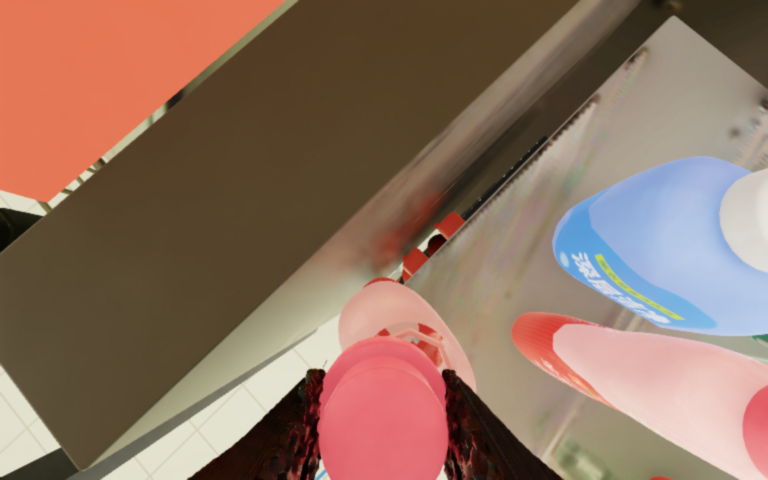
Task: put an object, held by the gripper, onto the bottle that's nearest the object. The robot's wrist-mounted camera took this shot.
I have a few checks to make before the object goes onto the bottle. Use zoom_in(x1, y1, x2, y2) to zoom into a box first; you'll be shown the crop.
zoom_in(230, 240, 470, 480)
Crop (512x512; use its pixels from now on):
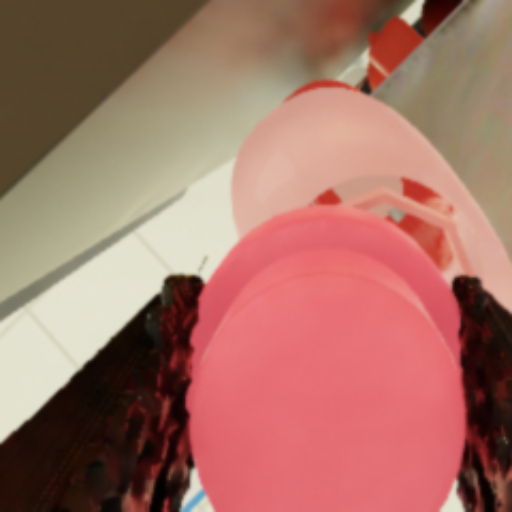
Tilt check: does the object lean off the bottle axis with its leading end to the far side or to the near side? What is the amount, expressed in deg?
far side, 3°
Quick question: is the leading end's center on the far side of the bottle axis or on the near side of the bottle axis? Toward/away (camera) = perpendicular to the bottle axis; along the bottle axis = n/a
far side
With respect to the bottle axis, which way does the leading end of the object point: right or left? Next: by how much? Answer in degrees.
left, 1°
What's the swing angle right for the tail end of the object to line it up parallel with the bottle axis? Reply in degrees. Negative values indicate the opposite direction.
-1
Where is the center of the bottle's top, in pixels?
(384, 294)
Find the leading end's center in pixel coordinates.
(326, 342)
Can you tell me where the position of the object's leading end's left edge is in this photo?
(194, 356)
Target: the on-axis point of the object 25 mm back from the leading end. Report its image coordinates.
(327, 413)
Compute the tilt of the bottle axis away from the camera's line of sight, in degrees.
16°
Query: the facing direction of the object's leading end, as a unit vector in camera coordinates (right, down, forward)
[-0.01, 0.20, 0.98]
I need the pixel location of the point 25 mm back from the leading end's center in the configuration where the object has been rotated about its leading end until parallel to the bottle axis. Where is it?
(324, 429)
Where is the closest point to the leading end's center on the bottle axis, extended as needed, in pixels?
(390, 319)
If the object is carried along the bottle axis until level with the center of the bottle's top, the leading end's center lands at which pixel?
(327, 314)
